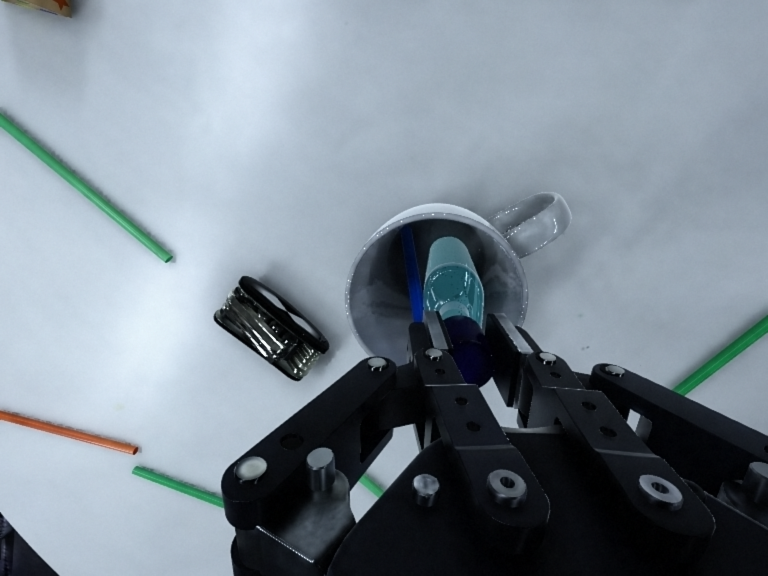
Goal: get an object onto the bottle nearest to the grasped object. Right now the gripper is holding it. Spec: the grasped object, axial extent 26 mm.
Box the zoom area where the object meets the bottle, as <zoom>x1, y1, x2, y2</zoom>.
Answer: <zoom>400, 290, 510, 400</zoom>
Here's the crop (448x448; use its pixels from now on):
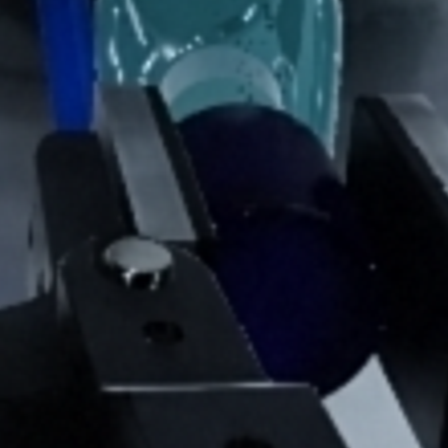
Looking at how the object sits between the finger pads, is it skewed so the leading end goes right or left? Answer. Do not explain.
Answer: Right
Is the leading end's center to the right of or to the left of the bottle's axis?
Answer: Right
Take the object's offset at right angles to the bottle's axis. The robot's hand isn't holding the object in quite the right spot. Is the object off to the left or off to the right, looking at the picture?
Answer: It's off to the right.
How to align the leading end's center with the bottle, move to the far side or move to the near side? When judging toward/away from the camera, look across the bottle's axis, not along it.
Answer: Near side
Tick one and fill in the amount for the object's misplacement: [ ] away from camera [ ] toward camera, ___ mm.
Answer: Away from camera, 2.7 mm
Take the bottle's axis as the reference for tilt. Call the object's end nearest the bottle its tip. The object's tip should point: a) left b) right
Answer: b
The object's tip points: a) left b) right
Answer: a
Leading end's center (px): (236, 191)
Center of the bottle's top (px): (219, 105)
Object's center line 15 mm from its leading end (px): (253, 257)
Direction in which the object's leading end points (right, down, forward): [0.06, -0.34, 0.94]
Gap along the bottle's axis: 19.3 mm
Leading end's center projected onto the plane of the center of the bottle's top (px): (229, 124)
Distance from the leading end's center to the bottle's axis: 2.9 mm
